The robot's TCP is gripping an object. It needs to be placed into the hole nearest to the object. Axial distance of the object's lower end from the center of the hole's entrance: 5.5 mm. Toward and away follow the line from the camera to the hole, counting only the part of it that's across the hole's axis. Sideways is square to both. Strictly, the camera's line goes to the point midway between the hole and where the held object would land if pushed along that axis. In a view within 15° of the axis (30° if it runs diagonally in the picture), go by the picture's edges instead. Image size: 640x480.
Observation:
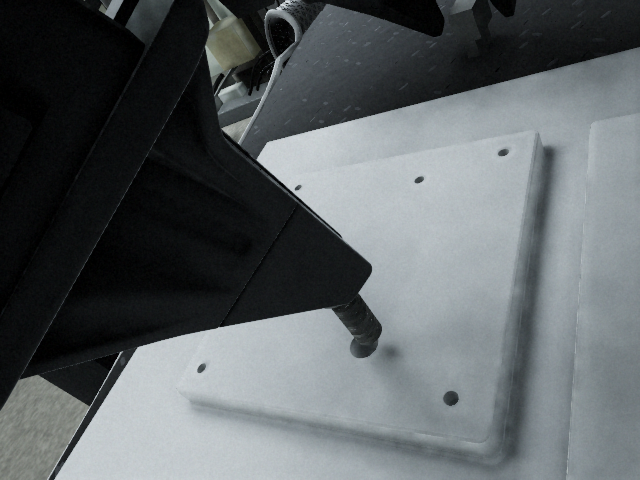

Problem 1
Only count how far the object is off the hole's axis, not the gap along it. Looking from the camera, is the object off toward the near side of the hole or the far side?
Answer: Near side
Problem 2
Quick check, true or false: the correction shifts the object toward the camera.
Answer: False
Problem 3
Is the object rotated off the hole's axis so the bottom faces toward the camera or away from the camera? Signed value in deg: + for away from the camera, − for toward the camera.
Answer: 0.0
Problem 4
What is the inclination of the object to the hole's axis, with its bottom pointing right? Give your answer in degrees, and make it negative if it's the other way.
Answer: -0.8
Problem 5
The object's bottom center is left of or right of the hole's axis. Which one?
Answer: right
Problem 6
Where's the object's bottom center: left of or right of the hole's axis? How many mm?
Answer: right, 3 mm
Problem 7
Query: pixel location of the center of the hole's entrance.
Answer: [363, 344]
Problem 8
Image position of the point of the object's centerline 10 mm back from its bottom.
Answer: [353, 312]
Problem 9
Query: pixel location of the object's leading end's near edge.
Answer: [376, 341]
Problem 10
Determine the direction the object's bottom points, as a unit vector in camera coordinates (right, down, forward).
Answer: [0.48, 0.66, 0.58]
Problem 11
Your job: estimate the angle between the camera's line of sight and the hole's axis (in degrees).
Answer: 42.2°
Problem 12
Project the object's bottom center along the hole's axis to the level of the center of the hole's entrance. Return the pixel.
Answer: [377, 343]
